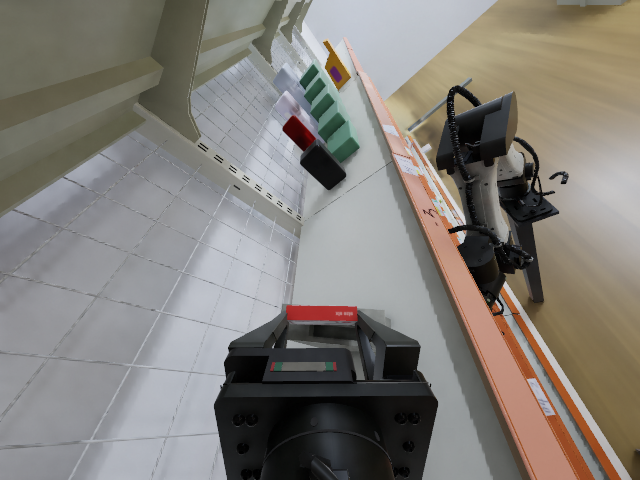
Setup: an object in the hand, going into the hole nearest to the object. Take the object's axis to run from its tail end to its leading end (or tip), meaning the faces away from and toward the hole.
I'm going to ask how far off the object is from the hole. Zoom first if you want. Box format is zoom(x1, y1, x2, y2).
zoom(250, 260, 420, 430)
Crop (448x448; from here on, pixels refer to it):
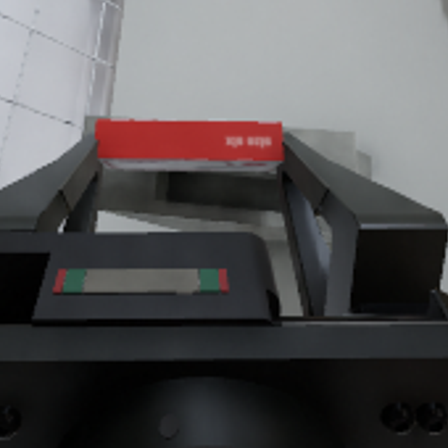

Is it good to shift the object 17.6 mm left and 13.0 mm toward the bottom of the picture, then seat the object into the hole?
Not yet. That move goes the wrong way. Tilt the object's tail end 11 deg left, pivoting on its leading end. Turn it 4 deg clockwise, as seen from its tail end. Move the object 17.6 mm right and 13.0 mm toward the bottom of the picture. Then guide it straight in.
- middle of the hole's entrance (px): (235, 189)
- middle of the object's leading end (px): (189, 153)
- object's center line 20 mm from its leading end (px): (188, 146)
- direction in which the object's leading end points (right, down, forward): [0.01, 0.48, 0.88]

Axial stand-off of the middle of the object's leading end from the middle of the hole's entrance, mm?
Can't tell exactly from nearly end-on: probably 0 to 15 mm. A side view would settle it.
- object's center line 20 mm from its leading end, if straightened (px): (179, 145)
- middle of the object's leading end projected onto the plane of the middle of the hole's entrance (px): (192, 155)
